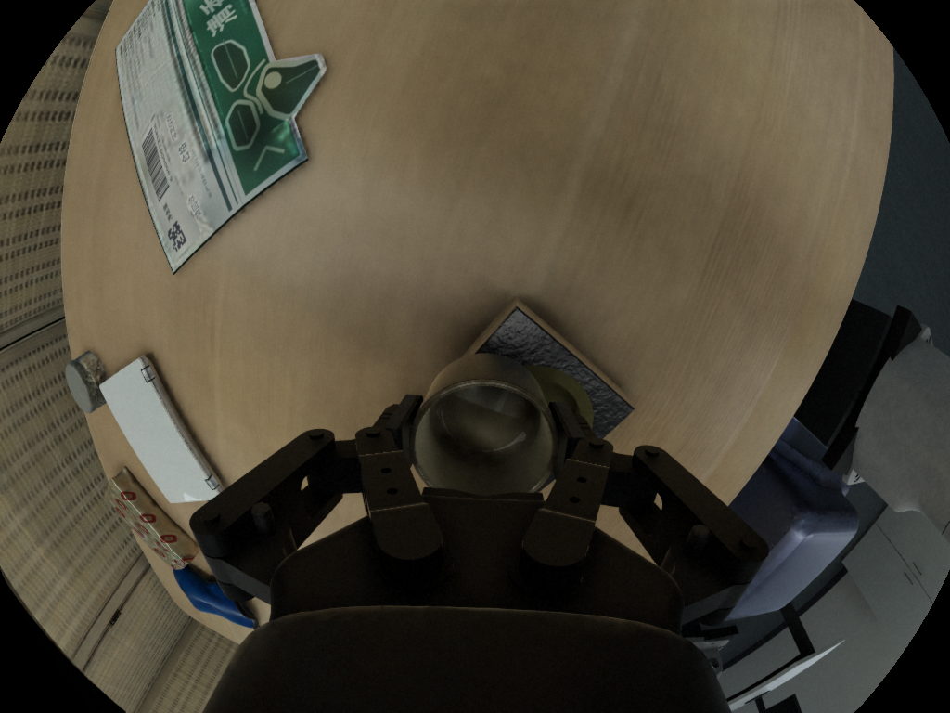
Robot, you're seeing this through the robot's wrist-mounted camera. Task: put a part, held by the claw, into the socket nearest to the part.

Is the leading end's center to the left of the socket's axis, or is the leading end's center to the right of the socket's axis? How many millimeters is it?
Left, 21 mm

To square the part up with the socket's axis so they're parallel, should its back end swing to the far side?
Yes

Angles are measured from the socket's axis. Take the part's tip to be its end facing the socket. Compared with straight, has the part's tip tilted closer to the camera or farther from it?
Farther from the camera.

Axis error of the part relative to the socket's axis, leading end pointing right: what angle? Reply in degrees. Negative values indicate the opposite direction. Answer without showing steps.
-1

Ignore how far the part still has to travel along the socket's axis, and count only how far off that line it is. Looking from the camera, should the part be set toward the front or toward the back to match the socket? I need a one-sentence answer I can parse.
It should be set toward the back.

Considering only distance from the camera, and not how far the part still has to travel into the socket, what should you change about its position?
Move it farther from the camera

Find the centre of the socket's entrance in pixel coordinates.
[528, 426]

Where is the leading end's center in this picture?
[485, 409]

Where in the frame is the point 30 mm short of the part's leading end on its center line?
[484, 440]

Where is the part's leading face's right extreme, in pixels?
[543, 405]

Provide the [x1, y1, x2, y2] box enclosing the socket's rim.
[474, 377, 580, 467]

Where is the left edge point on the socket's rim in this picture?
[474, 429]

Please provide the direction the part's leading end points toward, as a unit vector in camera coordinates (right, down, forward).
[0.04, -0.26, 0.96]

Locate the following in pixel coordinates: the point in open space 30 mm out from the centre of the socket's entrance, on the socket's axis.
[533, 461]

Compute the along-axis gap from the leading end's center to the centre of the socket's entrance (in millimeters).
17 mm

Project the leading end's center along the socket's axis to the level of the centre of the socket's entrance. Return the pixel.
[486, 392]

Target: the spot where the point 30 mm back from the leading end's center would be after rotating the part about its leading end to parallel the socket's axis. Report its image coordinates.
[483, 448]

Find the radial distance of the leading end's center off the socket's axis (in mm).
31 mm

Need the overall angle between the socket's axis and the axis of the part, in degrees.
8 degrees
